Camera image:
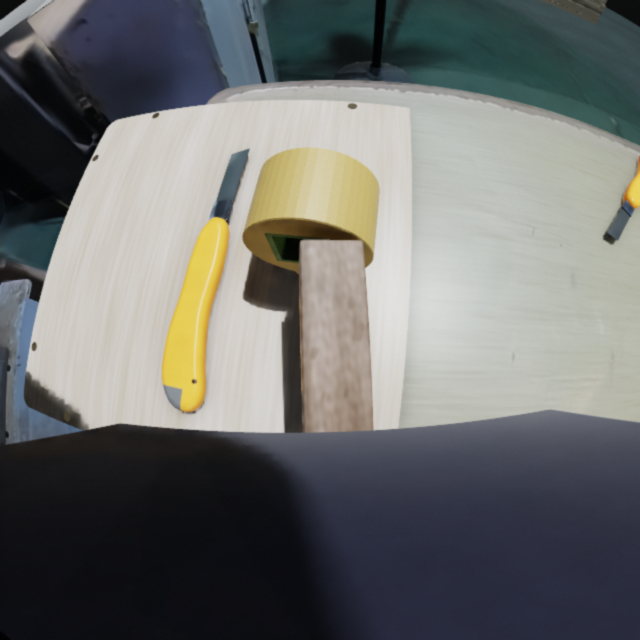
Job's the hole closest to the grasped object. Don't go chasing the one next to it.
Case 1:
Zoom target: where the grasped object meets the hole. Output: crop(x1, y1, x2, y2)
crop(180, 190, 530, 540)
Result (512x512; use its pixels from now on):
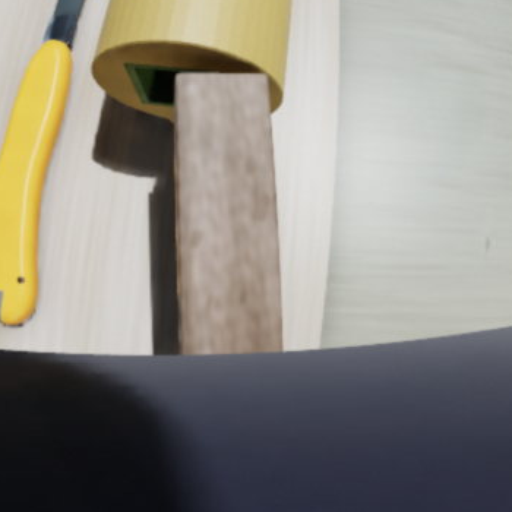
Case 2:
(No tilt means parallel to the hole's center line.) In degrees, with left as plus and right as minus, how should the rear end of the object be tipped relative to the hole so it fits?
+10°
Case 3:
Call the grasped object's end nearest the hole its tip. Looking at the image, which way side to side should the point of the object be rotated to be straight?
Right
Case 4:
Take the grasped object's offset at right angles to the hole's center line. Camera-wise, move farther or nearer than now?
Farther
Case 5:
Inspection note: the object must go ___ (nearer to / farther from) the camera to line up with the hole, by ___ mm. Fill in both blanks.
Farther from, 20 mm
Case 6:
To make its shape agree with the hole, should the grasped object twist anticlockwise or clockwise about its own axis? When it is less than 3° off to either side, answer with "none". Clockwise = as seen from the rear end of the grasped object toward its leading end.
anticlockwise
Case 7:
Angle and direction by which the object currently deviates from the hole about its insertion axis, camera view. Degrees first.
8° clockwise
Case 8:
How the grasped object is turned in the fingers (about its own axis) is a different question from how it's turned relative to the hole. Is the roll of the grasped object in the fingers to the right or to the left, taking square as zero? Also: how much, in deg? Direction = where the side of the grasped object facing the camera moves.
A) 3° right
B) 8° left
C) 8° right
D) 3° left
C
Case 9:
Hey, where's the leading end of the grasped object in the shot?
(217, 88)
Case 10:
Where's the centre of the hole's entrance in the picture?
(185, 90)
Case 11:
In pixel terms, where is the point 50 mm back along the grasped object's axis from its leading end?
(223, 229)
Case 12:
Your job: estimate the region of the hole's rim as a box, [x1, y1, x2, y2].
[133, 67, 231, 110]
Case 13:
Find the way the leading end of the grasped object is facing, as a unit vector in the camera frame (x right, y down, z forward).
[-0.03, -0.98, 0.19]
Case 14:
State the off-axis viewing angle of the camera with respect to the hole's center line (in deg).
67°
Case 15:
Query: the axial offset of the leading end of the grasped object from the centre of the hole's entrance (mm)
6 mm
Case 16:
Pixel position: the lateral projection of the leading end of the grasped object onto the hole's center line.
(183, 103)
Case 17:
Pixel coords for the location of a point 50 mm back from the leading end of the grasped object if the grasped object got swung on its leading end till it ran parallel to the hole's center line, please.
(196, 227)
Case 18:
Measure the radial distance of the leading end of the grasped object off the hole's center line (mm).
23 mm
